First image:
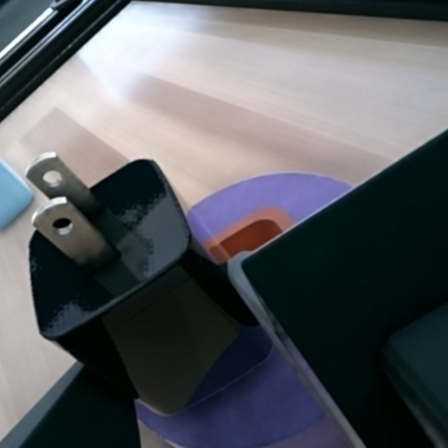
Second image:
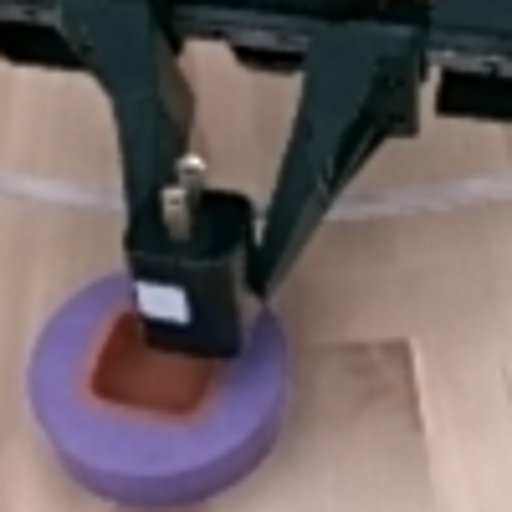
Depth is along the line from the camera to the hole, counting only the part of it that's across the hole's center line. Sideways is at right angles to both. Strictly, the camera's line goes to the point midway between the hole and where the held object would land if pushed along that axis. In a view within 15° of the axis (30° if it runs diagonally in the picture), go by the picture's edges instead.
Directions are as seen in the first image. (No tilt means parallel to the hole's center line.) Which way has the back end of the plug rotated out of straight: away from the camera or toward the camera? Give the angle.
Toward the camera, 6°
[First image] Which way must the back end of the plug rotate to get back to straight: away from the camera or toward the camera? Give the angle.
Away from the camera, 6°
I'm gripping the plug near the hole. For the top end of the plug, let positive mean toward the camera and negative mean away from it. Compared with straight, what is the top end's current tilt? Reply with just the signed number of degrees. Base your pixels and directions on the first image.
6
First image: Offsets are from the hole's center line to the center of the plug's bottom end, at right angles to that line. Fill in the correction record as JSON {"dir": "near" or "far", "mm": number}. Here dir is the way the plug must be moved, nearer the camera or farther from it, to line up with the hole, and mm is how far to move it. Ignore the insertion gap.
{"dir": "far", "mm": 8.4}
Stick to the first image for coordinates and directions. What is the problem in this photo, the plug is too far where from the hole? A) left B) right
A
